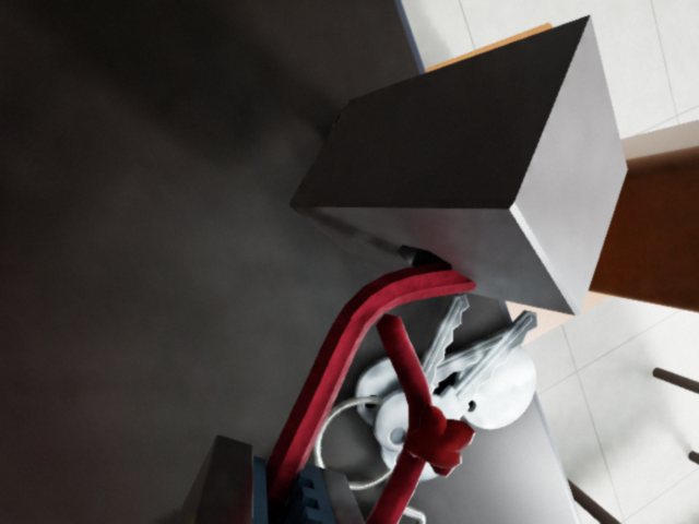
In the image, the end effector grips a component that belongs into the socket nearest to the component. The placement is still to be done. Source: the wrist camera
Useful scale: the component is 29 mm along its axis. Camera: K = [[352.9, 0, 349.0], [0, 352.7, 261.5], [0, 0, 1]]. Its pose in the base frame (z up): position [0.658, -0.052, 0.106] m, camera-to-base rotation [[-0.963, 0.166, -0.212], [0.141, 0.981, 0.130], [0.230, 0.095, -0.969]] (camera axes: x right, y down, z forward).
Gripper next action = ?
Tilt the component's back end 5.5° toward the viewer, pivoting on its leading end. Move the component 7 mm to the right. Then slide it straight in.
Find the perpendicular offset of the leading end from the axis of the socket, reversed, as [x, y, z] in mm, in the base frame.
[-5.2, 3.8, 1.7]
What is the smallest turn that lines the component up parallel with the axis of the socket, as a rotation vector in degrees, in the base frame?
[4, -3, -2]
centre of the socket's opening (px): (424, 261)
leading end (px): (359, 305)
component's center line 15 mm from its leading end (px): (318, 392)
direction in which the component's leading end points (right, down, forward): [0.43, -0.89, 0.14]
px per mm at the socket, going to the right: 6.0
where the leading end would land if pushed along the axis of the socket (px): (389, 243)
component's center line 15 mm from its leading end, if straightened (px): (316, 393)
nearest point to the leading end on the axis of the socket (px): (396, 323)
